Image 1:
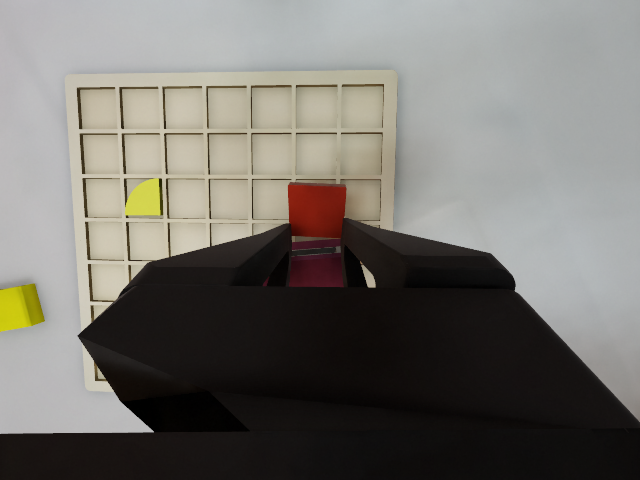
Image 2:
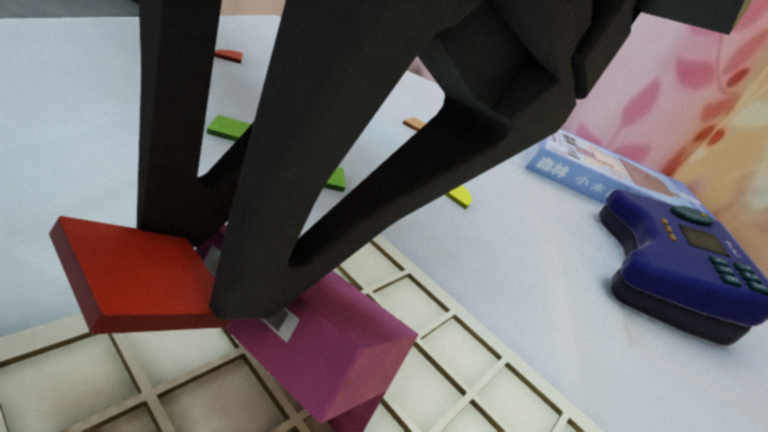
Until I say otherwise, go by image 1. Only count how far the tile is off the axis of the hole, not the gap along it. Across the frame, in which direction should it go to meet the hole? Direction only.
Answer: left
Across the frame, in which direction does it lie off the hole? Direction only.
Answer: right
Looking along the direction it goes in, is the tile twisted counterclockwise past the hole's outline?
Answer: No.
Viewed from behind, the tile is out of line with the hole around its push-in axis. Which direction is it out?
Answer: Clockwise
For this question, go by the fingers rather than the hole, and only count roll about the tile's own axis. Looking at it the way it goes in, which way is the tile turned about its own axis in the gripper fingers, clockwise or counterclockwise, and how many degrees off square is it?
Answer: 4° clockwise
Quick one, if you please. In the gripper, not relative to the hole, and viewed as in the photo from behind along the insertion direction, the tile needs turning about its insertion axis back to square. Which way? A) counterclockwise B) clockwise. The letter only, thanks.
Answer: A
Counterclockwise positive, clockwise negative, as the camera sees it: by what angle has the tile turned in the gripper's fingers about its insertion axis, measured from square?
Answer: -4°
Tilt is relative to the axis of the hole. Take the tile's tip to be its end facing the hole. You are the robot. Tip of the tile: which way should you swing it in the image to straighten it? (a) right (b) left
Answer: a
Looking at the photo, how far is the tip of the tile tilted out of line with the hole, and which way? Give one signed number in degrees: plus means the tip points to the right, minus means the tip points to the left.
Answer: -3°
